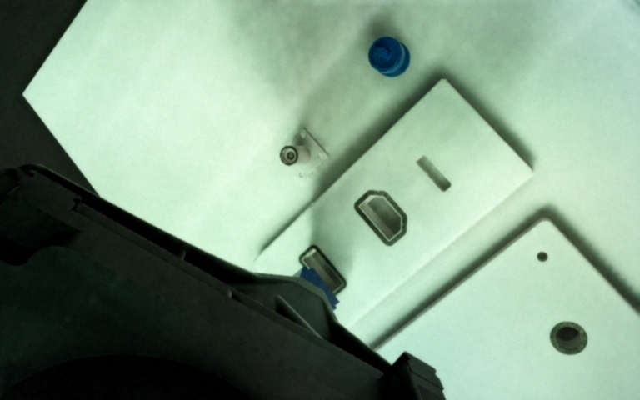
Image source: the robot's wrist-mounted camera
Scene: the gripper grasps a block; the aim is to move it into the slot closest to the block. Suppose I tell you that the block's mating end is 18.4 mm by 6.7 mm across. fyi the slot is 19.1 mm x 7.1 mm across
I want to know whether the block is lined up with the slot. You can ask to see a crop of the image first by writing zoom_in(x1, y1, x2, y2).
zoom_in(240, 210, 380, 350)
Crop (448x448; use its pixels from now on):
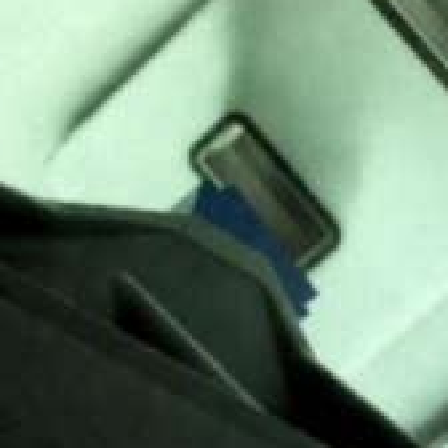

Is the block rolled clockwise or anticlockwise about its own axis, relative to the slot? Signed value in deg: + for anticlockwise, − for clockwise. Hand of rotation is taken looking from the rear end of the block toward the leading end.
-1
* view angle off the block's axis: 24°
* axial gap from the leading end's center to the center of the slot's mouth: 0.89 cm
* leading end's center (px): (258, 253)

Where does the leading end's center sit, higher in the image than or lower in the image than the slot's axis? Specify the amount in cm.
lower, 0.54 cm
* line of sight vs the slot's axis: 24°

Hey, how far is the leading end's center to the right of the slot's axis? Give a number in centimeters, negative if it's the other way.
+0.26
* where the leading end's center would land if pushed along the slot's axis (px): (281, 236)
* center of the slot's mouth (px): (263, 196)
